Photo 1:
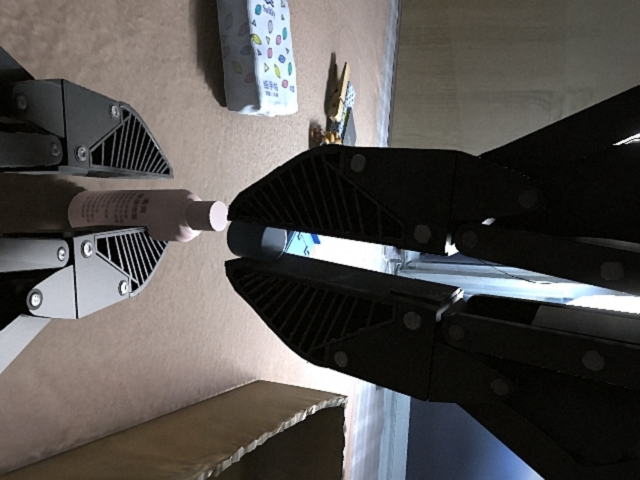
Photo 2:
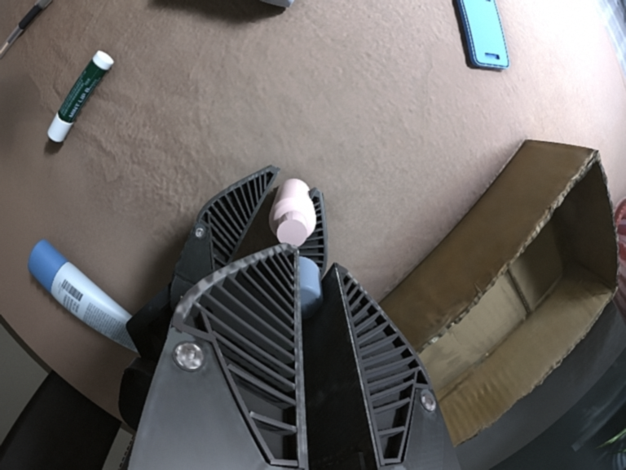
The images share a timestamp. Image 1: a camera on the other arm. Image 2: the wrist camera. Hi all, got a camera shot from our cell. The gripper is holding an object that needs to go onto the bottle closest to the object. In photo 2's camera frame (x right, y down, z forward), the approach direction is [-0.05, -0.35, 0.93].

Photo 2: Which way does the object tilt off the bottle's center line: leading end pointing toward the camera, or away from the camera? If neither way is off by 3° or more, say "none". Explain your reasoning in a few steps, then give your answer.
If it were straight, the object would be seen about 29° from end-on
It's seen about 39° from end-on
Its back end leans 39 - 29 = 10° away from the camera, so its leading end points toward the camera
Answer: toward
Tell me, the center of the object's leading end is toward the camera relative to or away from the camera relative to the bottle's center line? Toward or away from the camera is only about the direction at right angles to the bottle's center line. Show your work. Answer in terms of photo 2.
Photo 2: leading end at [297, 273], bottle at [292, 233]
Photo 1: leading end at [240, 234], bottle at [219, 216]
Let g be the gap along the axis, d the offset away from photo 2's camera, and s the offset to the right in photo 2
s ≈ 2.3 mm
In photo 2 it looks 13.3 mm out along the axis: 0.35 g + 0.94 d - 0.03 s = 13.3
In photo 1 it looks 7.4 mm out along the axis: 0.79 g - 0.53 d + 0.31 s = 7.4
Solving: g = 14.4 mm, d = 8.9 mm
Answer: away
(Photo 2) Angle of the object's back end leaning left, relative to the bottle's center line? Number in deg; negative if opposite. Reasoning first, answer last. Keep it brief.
Leading end at [297, 273]
10 mm back along its center line: [298, 293]
If it were straight, that would be at [297, 288]
The difference has a component of 0.6 px right
At about 3.21 px/mm, that's 0.6 / 3.21 = 0.2 mm
Its back end leans asin(0.2 / 10) = 1° that way, so its leading end points left
Answer: -1
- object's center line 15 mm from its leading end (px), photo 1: [274, 241]
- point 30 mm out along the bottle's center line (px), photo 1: [289, 217]
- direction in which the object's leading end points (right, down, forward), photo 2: [-0.06, -0.51, 0.86]
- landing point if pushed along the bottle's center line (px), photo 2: [297, 255]
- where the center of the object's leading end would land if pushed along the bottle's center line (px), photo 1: [208, 233]
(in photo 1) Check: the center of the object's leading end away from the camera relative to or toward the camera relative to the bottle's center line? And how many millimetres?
toward, 6.3 mm
